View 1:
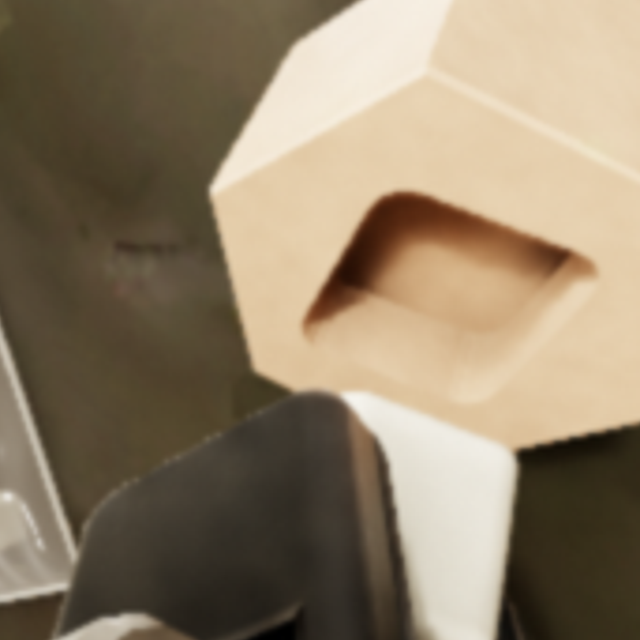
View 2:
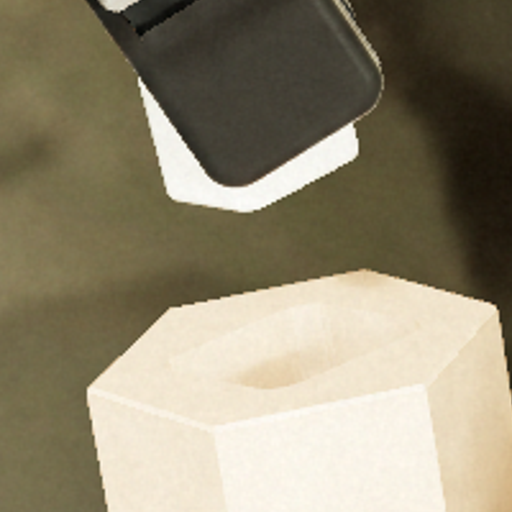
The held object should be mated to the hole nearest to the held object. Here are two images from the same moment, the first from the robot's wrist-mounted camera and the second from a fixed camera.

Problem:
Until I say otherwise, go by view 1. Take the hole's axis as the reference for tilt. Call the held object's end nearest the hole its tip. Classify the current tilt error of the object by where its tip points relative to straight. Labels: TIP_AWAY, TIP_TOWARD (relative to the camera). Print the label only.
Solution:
TIP_AWAY
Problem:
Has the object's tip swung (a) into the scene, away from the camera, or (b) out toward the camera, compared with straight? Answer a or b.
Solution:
a
